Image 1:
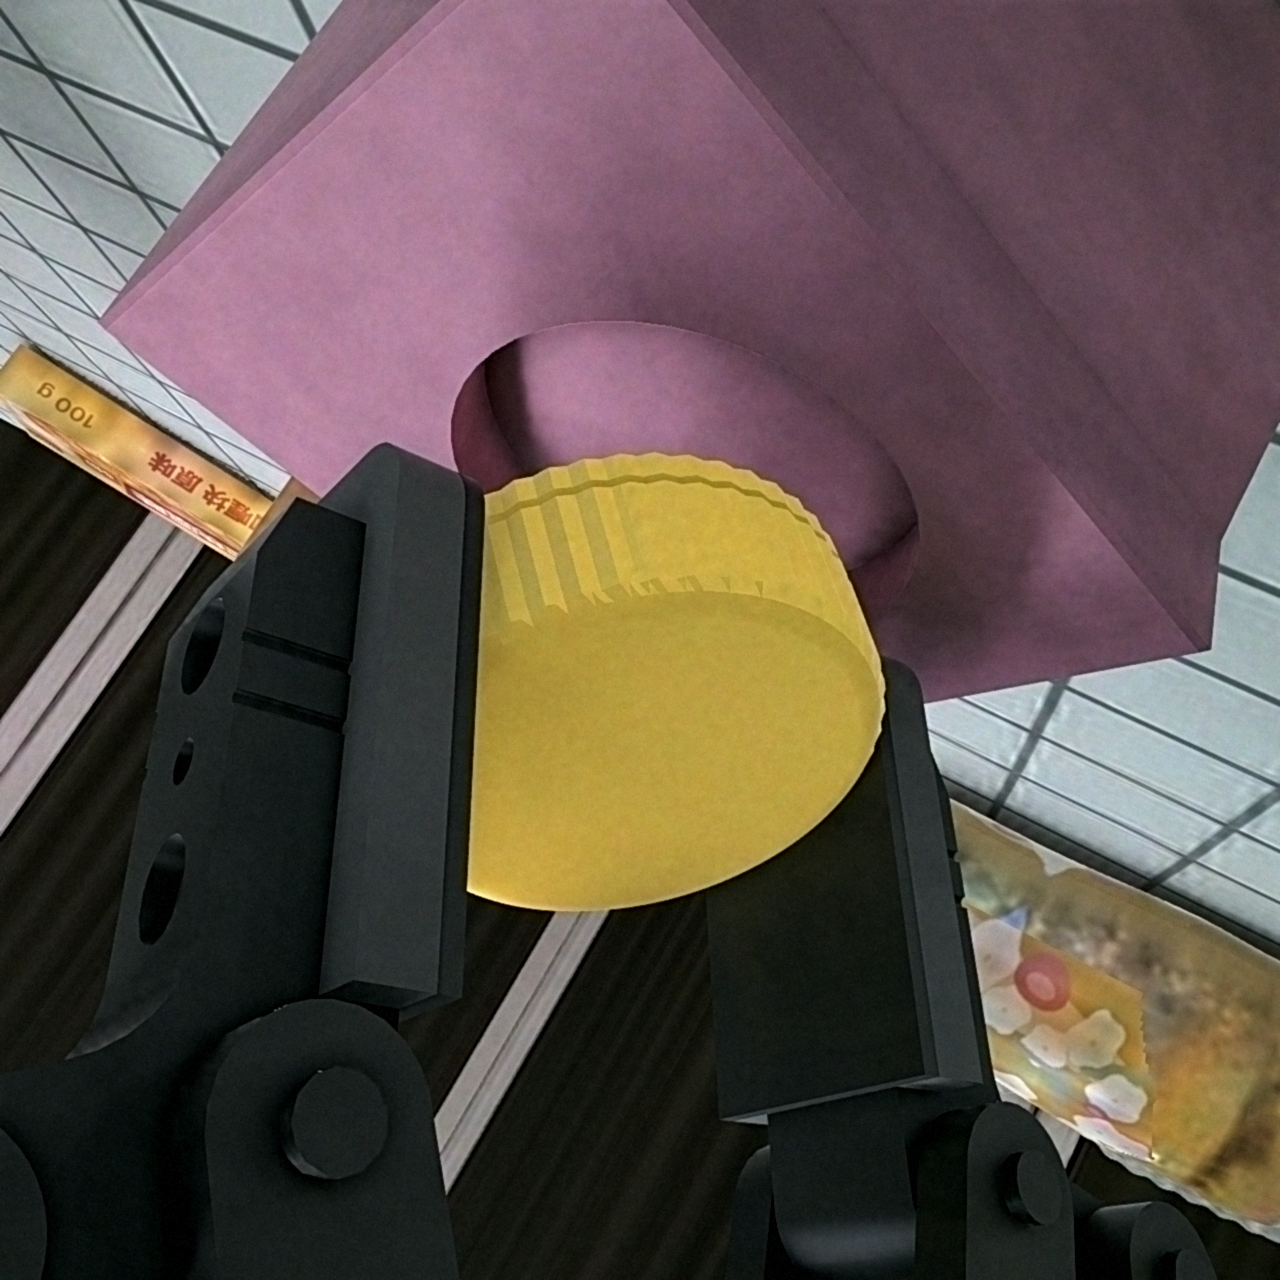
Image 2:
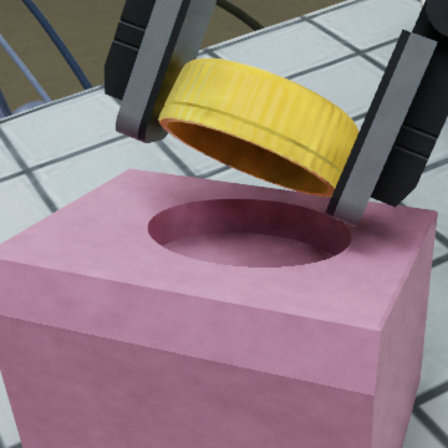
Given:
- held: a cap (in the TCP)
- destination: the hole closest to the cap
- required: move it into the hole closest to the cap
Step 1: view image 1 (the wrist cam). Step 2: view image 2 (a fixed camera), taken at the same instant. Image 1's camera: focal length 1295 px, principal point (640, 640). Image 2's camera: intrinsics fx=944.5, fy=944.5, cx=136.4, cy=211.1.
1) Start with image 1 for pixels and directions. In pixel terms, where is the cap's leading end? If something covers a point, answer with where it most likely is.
(609, 645)
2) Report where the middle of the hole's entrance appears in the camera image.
(677, 506)
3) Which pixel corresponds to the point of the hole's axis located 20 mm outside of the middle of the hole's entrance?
(606, 695)
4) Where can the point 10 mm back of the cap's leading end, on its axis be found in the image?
(634, 738)
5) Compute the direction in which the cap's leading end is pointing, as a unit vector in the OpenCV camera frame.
[-0.21, -0.71, 0.67]
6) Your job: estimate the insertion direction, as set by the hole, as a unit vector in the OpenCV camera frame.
[0.30, -0.81, 0.51]
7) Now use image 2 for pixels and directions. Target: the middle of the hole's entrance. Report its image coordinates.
(248, 229)
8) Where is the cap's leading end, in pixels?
(246, 158)
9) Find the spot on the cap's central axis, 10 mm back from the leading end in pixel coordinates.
(265, 113)
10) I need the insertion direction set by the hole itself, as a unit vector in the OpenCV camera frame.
[-0.01, 0.95, 0.32]
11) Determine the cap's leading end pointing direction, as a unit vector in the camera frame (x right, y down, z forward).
[-0.39, 0.92, -0.07]
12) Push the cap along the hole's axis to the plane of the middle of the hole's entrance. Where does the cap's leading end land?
(243, 230)
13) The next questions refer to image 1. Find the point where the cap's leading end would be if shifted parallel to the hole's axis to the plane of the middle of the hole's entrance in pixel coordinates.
(664, 502)
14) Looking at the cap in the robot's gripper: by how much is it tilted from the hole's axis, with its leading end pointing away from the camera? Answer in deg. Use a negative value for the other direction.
+19
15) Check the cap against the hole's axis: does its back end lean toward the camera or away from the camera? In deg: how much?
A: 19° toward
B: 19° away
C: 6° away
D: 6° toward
A
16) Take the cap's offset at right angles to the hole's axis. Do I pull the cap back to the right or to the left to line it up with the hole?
right
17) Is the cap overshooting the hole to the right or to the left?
left
